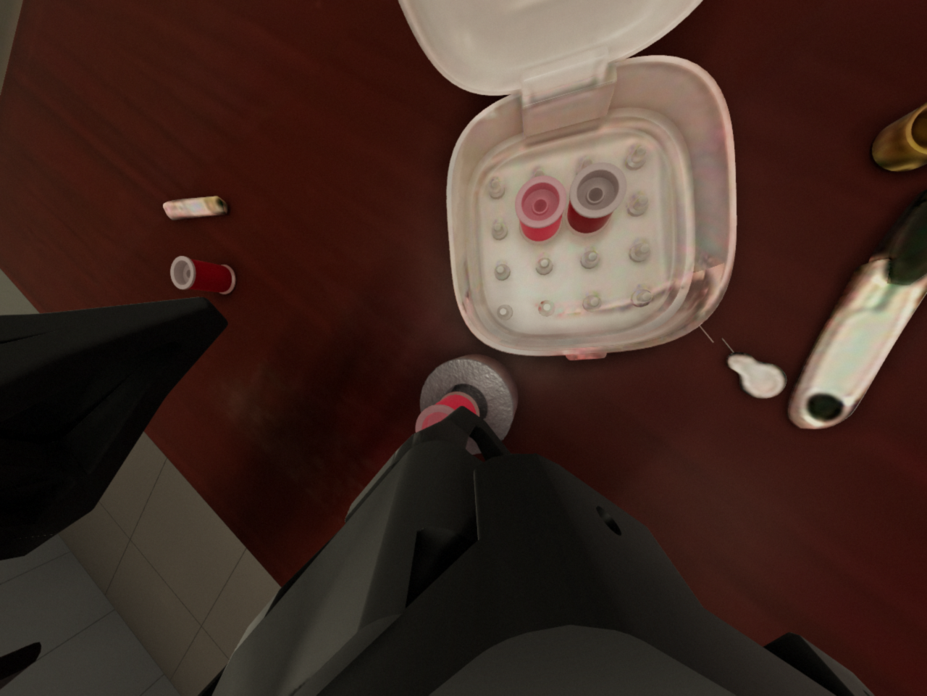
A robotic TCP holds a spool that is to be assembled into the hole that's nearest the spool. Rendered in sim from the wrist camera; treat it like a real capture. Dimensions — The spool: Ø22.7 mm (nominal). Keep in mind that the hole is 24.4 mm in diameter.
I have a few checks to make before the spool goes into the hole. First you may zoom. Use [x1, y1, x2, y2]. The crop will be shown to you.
[430, 380, 530, 480]
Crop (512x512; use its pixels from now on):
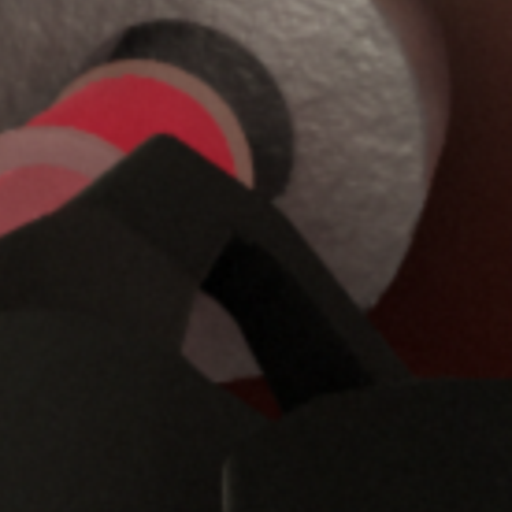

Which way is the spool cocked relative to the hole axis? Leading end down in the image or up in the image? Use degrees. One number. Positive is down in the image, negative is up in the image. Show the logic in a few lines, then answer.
Leading end at [144, 169]
10 mm back along its center line: [114, 199]
If it were straight, that would be at [114, 198]
The difference has a component of 0.6 px down in the image
At about 10.45 px/mm, that's 0.6 / 10.45 = 0.1 mm
Its rear end leans asin(0.1 / 10) = 1° that way, so its leading end points up in the image
Answer: -1

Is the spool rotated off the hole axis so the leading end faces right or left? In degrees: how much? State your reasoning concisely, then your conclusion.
Leading end at [144, 169]
10 mm back along its center line: [114, 199]
If it were straight, that would be at [114, 198]
The difference has a component of 0.3 px left
At about 10.17 px/mm, that's 0.3 / 10.17 = 0.0 mm
Its rear end leans asin(0.0 / 10) = 0° that way
Answer: 0 deg

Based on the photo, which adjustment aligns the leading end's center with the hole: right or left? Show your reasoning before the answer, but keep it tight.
Leading end at [144, 169], hole at [174, 139]
Gap along the axis ≈ 1.6 mm
Pushed straight in, it lands at [149, 164]
Its miss has a component of 25.6 px left
Scale that way ≈ 9.51 px/mm
Offset = 25.6 / 9.51 = 2.7 mm
Answer: right

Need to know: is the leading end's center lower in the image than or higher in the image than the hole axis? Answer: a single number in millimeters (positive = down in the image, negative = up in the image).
+2.9

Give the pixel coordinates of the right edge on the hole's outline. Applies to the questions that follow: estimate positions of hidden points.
[294, 147]

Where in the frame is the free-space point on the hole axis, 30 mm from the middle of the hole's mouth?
[77, 234]

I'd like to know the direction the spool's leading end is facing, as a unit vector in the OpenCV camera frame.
[0.27, -0.06, 0.96]

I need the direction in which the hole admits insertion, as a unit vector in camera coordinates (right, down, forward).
[0.27, -0.06, 0.96]
